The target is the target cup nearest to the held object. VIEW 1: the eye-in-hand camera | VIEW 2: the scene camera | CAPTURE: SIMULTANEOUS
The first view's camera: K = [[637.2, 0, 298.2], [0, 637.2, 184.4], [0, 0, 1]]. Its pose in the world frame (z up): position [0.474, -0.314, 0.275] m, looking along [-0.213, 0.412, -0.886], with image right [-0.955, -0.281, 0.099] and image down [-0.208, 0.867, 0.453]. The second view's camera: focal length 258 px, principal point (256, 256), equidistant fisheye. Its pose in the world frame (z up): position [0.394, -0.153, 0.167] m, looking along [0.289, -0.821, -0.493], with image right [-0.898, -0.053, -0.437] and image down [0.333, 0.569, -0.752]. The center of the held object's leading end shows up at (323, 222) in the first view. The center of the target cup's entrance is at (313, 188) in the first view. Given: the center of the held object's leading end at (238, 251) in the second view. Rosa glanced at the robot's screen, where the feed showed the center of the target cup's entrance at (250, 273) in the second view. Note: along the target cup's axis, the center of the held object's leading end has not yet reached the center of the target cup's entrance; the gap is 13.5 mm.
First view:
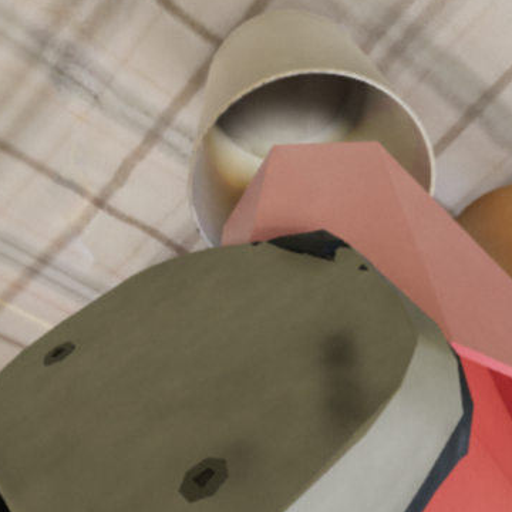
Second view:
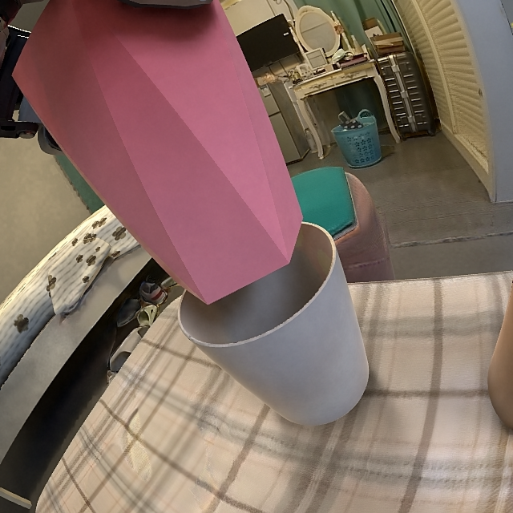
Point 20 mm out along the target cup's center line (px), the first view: (322, 223)
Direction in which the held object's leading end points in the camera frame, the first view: [-0.12, -0.43, 0.90]
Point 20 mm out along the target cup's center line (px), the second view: (226, 235)
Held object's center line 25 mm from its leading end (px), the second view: (205, 193)
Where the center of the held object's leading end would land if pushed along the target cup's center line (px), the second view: (254, 276)
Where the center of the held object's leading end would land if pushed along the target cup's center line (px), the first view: (317, 199)

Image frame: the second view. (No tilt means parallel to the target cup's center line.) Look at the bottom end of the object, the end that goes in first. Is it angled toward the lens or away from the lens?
toward

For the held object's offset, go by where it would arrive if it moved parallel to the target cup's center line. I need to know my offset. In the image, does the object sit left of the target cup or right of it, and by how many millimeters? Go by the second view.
Right of it, 0.8 mm

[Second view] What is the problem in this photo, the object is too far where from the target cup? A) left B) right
B

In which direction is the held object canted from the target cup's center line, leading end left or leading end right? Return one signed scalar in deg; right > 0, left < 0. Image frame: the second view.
-1.1

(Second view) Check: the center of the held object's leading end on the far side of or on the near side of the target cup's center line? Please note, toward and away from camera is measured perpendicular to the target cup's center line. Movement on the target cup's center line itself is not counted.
Near side

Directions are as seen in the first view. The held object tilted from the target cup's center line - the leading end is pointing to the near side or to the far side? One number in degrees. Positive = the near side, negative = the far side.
-1.4

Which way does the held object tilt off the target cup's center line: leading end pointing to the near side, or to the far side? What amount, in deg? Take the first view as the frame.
1.4° to the far side
